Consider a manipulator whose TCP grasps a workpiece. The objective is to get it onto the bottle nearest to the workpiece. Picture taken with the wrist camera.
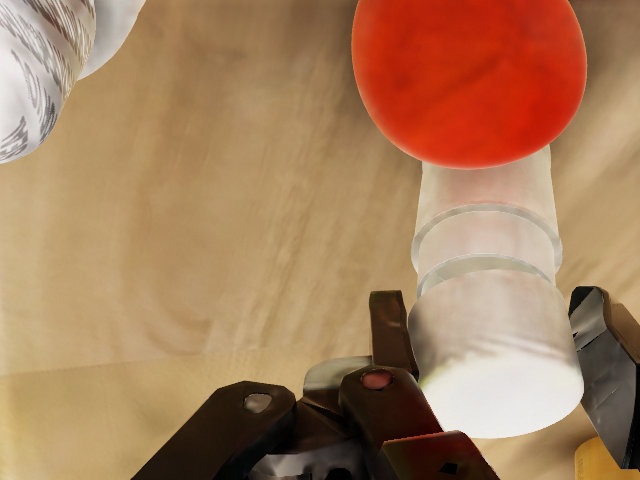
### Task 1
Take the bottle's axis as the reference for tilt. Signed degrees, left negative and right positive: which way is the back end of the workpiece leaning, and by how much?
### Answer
+9°
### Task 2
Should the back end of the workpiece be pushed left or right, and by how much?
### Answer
Left, 9°
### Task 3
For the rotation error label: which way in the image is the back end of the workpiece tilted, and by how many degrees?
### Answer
Right, 9°
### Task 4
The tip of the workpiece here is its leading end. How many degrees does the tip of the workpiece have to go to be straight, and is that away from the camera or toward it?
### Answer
2°, away from the camera
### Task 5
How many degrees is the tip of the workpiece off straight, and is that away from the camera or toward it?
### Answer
2°, toward the camera
